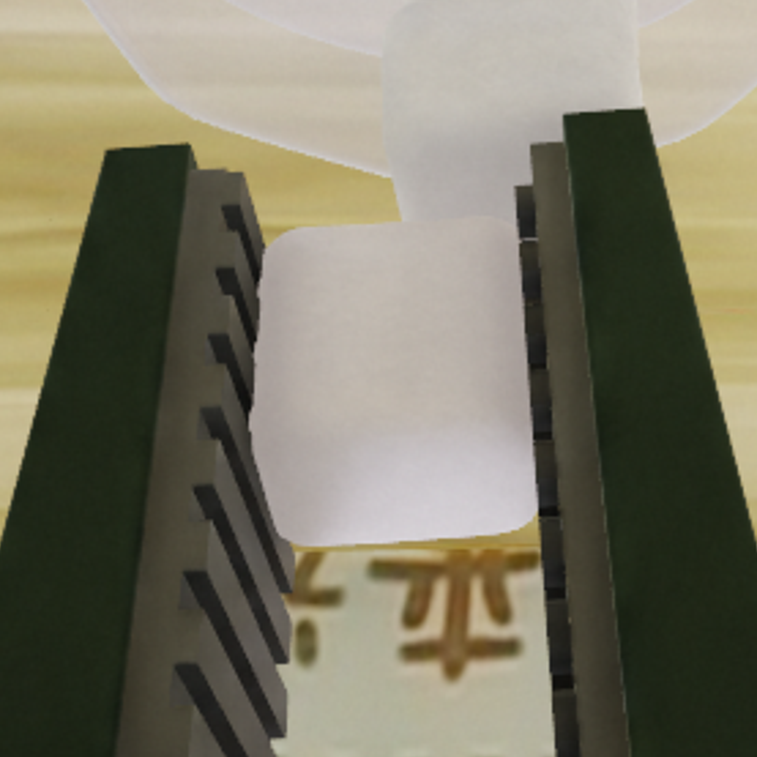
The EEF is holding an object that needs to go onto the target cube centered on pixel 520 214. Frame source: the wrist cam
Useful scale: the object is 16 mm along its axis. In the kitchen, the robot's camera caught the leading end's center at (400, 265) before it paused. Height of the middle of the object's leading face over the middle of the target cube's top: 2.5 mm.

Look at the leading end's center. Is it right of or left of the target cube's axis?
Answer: Left
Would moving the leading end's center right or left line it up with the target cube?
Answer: Right
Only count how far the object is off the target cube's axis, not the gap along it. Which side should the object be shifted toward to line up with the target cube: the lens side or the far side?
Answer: the lens side
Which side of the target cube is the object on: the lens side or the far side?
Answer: the far side
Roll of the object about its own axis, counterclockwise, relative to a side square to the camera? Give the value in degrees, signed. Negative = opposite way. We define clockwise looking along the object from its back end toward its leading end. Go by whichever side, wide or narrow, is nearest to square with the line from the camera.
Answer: 4.0
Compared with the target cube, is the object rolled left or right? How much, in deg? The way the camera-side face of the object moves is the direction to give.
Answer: Right, 2.9 degrees
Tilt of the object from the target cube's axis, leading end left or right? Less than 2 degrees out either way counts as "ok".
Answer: ok
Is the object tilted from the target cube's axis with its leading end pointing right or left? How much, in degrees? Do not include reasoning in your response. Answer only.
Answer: Left, 0.9 degrees
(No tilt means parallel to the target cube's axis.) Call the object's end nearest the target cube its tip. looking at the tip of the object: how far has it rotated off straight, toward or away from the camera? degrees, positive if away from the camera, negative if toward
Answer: +3.3°
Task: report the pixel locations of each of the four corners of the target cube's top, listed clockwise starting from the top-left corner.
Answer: (387, 152), (639, 134), (638, 268), (416, 284)
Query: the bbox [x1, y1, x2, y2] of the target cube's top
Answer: [387, 134, 639, 284]
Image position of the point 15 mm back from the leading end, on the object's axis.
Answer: (401, 485)
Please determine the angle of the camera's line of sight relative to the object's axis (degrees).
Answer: 54.9 degrees
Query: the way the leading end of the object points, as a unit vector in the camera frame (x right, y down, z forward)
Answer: [-0.07, -0.75, 0.66]
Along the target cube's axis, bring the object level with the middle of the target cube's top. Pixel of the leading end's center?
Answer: (400, 231)
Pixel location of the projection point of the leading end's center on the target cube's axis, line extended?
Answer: (522, 247)
